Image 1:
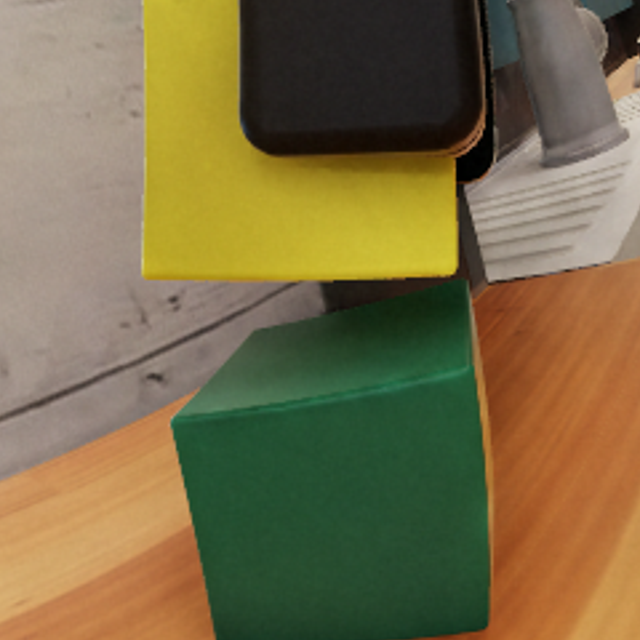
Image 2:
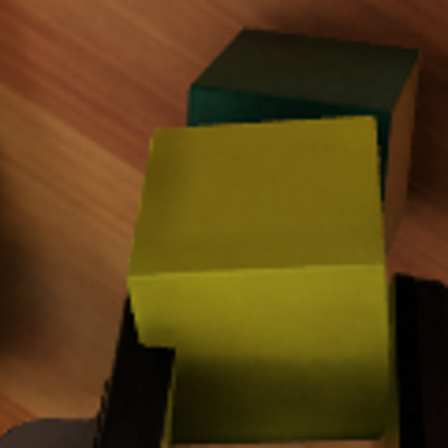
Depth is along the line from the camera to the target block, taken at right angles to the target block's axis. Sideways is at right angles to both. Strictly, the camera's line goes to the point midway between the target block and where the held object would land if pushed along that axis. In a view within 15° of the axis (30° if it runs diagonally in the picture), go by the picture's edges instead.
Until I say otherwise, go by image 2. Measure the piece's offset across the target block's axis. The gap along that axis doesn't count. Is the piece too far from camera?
No
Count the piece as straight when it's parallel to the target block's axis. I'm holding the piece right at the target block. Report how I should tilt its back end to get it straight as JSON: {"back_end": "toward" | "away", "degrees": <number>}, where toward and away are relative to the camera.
{"back_end": "toward", "degrees": 6}
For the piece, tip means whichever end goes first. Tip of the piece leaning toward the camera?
Yes
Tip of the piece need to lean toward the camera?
No
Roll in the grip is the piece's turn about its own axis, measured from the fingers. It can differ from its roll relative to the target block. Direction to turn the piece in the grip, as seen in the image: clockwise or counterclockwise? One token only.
clockwise
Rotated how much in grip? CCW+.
+11°
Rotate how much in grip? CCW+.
-11°
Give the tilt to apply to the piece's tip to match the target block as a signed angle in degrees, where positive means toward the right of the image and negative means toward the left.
+17°
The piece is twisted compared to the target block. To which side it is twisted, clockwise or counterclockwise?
Counterclockwise
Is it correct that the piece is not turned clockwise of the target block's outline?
Yes
